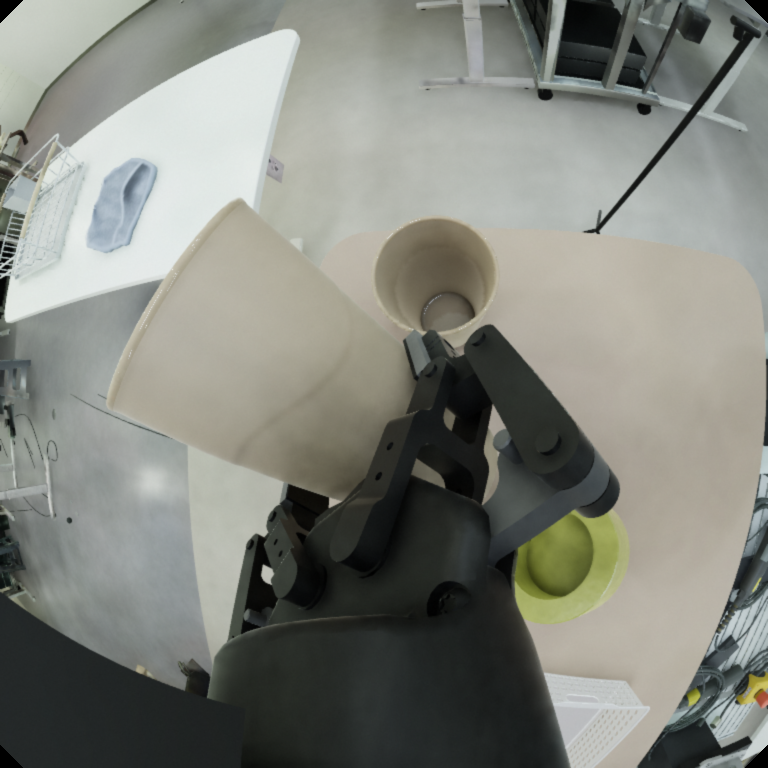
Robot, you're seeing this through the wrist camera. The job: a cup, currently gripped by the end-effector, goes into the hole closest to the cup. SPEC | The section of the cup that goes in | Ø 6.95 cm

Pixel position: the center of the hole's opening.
x=549, y=554
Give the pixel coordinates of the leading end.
x=448, y=470
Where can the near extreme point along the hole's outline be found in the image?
x=591, y=564
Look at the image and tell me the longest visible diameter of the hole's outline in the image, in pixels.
92 px
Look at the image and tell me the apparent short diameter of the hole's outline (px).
81 px
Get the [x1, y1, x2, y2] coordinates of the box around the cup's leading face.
[404, 417, 499, 527]
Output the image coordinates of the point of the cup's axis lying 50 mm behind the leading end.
x=383, y=433
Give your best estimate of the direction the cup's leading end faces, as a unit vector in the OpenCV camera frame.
[0.70, 0.49, 0.51]
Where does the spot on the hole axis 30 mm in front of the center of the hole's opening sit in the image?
x=535, y=553
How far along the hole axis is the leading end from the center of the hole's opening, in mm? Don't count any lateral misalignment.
138 mm
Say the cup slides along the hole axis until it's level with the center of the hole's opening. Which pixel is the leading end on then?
x=545, y=506
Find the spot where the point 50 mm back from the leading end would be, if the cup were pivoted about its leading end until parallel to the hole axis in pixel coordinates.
x=381, y=443
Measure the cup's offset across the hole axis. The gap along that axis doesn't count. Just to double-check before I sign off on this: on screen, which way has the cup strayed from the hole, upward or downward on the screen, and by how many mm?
Upward, 38 mm
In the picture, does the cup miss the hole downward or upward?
It misses upward in the picture.
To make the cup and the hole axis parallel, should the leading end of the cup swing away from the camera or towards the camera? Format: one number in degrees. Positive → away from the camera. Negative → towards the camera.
1
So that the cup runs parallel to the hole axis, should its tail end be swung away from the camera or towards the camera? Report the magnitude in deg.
towards, 1 deg
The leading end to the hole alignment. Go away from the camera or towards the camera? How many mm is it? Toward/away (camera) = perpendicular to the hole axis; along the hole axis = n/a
towards, 16 mm
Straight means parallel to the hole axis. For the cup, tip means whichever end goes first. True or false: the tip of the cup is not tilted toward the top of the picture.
True
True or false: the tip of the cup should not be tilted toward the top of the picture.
False
